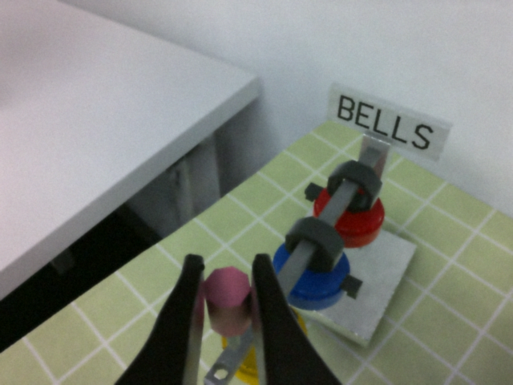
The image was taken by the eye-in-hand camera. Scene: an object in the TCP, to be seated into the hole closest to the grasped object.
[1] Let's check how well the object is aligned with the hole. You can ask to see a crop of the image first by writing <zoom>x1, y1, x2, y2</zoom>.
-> <zoom>190, 285, 290, 385</zoom>
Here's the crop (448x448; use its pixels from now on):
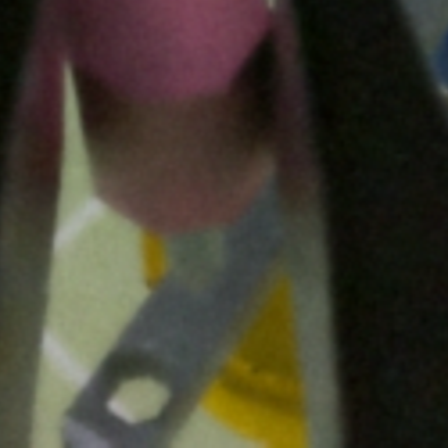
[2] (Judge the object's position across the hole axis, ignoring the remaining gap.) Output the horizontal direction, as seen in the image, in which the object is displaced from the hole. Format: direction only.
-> right
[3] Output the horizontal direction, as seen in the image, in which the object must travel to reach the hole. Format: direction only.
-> left
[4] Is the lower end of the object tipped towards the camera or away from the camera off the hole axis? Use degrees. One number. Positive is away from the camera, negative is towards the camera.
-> 0
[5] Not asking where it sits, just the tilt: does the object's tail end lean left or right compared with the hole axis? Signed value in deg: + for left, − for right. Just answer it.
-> 0
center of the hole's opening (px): (136, 386)
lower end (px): (197, 281)
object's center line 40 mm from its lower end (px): (171, 60)
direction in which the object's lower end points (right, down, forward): [0.01, 0.66, 0.75]
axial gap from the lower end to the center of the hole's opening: 24.2 mm
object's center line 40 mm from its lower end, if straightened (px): (176, 62)
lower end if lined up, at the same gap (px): (120, 283)
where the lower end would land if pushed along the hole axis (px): (207, 384)
